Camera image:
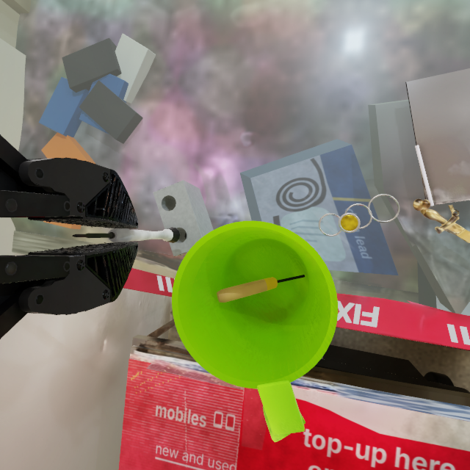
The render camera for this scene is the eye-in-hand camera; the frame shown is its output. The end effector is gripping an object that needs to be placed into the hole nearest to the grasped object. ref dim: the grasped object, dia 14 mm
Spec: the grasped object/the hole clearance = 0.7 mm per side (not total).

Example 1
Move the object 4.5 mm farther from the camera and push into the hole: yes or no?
Yes. It's already straight, so go ahead.
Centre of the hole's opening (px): [179, 235]
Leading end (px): [173, 235]
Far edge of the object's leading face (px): [165, 234]
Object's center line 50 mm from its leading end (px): [147, 235]
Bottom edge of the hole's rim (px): [178, 243]
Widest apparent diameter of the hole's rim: 16 px
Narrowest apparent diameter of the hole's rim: 15 px
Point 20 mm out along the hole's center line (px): [171, 235]
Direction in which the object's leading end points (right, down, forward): [0.18, 0.00, 0.98]
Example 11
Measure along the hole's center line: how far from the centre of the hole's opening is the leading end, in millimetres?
Unclear from this far: about 22 to 54 mm. A closer look would help.
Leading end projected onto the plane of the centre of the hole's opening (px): [183, 235]
